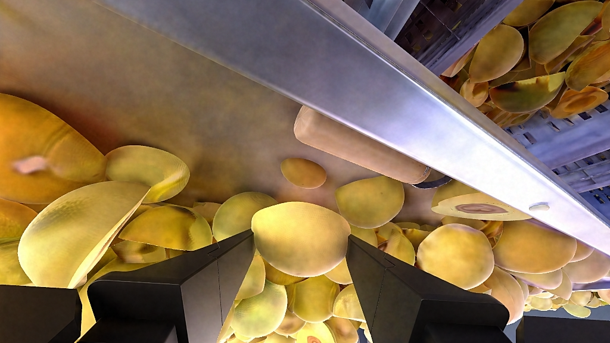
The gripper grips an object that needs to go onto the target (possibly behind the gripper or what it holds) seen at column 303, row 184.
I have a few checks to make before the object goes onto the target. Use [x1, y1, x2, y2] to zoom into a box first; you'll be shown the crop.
[200, 130, 370, 300]
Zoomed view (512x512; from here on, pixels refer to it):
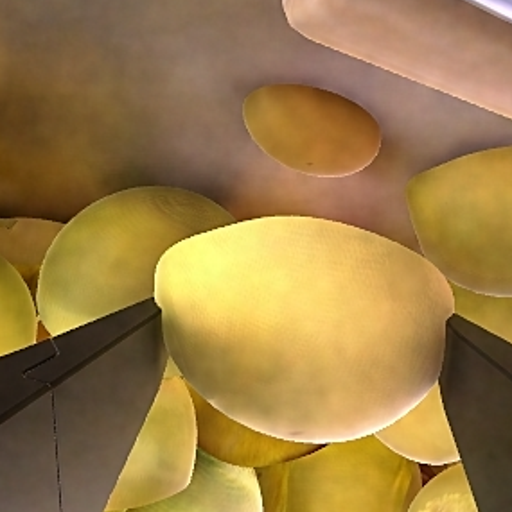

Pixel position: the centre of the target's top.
[312, 165]

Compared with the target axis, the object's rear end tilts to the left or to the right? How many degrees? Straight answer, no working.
Left, 1°

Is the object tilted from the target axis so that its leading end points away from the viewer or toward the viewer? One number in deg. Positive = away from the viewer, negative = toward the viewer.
8

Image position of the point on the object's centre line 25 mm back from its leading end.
[305, 412]

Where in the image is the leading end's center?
[308, 298]

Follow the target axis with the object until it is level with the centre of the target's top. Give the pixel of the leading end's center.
[309, 171]

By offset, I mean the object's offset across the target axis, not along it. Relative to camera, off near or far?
Far

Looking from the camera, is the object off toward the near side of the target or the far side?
Far side

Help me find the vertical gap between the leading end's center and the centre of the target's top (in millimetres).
33.8 mm

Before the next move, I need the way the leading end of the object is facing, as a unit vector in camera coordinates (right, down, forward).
[0.01, -0.72, 0.69]

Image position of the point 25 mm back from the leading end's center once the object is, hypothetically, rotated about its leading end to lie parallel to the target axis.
[307, 417]
